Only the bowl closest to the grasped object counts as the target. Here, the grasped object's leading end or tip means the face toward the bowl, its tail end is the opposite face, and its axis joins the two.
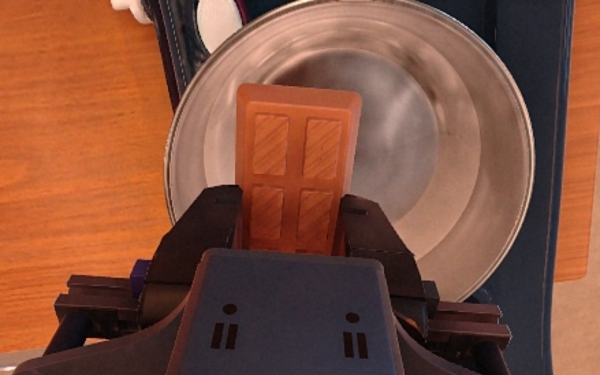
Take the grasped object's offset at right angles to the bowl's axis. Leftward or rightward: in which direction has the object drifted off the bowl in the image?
Leftward
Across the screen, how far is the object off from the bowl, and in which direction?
17.8 mm to the left
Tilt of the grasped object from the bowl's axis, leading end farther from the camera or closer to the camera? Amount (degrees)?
Closer, 5°
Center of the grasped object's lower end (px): (291, 196)
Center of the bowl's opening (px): (347, 192)
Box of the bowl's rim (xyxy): [173, 2, 527, 334]
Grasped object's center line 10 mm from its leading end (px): (290, 211)
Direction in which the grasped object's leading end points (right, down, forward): [0.01, -0.48, 0.88]
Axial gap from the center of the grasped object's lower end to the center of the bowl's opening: 0.55 cm
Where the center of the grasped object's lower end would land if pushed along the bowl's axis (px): (291, 190)
